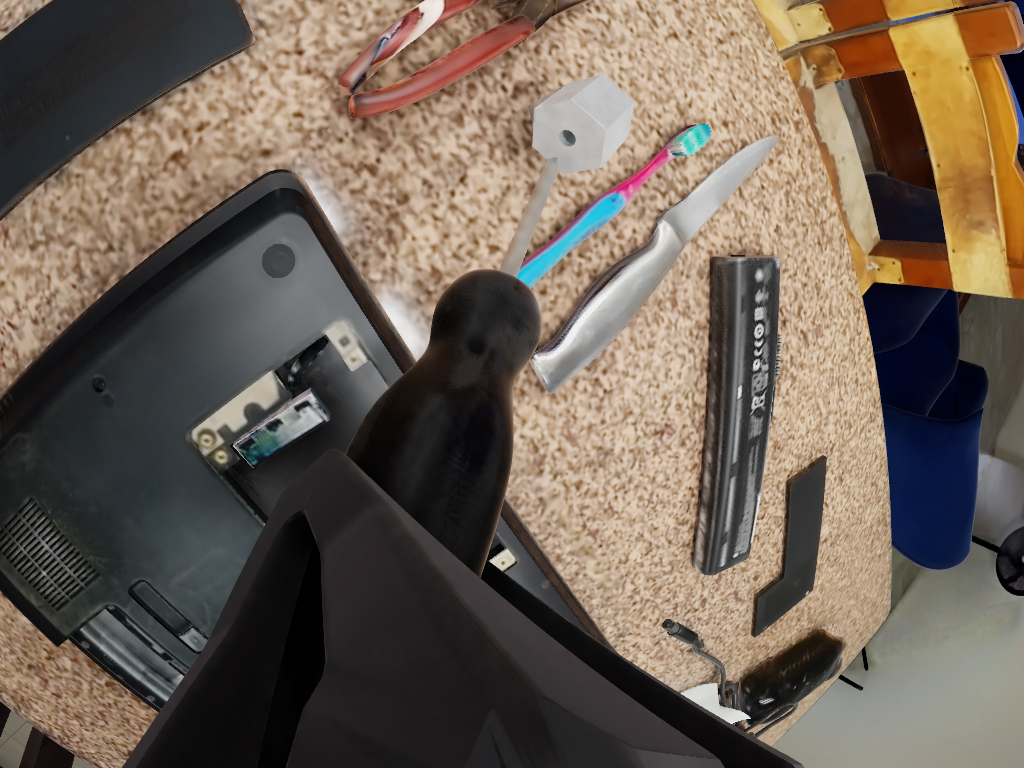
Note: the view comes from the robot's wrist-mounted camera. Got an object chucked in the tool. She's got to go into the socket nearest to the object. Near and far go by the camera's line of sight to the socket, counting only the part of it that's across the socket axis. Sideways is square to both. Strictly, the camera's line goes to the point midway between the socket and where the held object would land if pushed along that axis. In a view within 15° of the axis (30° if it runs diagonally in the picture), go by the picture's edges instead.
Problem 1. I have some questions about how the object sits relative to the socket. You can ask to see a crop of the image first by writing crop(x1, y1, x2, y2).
crop(480, 110, 580, 210)
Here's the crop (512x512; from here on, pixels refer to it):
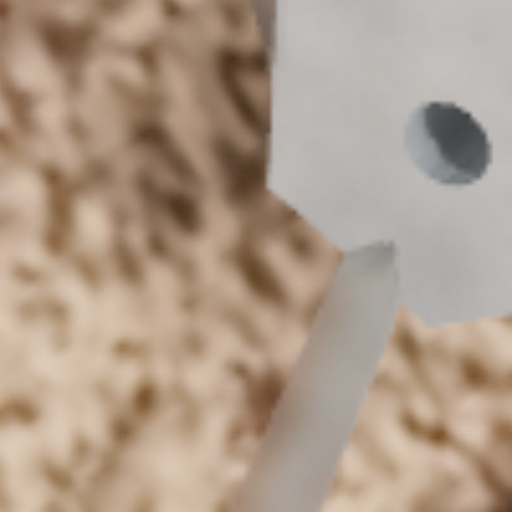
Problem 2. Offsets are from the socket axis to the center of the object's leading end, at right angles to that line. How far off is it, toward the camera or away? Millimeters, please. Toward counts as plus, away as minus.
-7 mm
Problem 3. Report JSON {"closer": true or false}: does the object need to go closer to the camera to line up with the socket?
{"closer": true}
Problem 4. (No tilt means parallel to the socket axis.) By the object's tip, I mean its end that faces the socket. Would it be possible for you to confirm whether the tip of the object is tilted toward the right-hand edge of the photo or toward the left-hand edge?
It is tilted toward the left-hand edge.
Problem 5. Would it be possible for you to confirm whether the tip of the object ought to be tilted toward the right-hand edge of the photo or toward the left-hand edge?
It ought to be tilted toward the right-hand edge.
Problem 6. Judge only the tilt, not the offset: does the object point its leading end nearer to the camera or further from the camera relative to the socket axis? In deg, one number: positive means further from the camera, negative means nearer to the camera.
12
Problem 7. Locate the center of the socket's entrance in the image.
(447, 144)
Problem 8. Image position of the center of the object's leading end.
(386, 247)
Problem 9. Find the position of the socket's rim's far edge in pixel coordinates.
(419, 170)
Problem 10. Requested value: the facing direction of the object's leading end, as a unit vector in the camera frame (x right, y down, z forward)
[0.24, -0.77, 0.59]
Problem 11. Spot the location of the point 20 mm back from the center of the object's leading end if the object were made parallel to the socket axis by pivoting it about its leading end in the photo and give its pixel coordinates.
(252, 379)
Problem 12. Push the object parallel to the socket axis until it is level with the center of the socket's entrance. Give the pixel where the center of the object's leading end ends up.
(413, 221)
